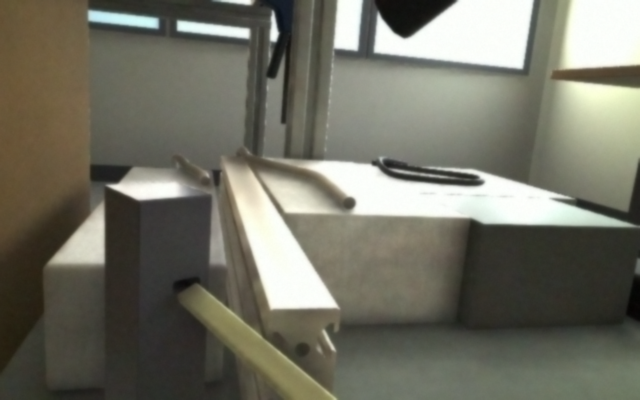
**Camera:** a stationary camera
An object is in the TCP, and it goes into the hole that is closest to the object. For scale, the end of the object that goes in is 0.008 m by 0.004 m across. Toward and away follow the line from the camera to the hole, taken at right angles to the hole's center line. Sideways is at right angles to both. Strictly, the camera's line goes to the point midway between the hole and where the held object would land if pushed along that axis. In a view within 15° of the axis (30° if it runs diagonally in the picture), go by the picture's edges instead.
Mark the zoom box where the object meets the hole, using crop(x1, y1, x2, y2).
crop(140, 250, 240, 350)
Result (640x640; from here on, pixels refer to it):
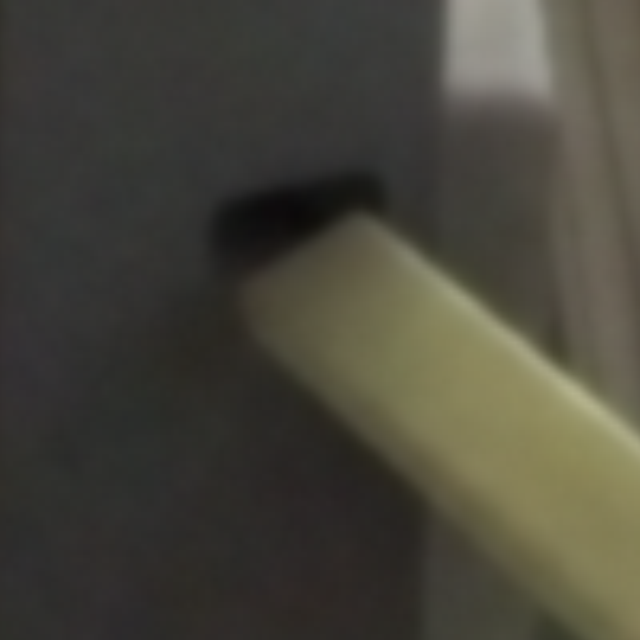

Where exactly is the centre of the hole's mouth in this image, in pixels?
[298, 239]

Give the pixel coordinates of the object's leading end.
[304, 269]

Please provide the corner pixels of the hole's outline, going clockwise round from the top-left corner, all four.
[209, 201], [386, 165], [382, 275], [206, 316]

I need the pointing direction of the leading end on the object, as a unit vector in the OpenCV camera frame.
[-0.67, -0.30, 0.68]

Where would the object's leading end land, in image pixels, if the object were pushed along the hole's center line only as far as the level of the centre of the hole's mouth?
[283, 255]

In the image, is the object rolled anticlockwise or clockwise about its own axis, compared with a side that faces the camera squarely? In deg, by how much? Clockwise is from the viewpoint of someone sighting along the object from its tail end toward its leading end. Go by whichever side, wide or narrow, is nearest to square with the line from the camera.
clockwise, 20.5°

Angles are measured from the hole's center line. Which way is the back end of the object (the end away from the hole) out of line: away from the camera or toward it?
Away from the camera

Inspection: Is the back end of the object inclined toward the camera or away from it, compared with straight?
The back end is inclined 3.6° away from the camera.

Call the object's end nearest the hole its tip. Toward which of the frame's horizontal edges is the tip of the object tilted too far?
Toward the top edge

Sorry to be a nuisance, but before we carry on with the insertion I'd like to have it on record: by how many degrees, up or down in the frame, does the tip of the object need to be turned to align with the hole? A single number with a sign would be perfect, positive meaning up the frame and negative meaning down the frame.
-5.1°

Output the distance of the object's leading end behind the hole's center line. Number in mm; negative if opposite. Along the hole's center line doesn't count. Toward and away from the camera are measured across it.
0

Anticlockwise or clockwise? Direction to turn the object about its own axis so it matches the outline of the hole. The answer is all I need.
clockwise

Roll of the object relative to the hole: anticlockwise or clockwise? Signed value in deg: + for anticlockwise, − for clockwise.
+23.8

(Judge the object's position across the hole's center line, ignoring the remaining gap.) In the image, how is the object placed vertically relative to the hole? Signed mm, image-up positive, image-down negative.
-1 mm

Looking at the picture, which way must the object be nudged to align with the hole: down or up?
Up
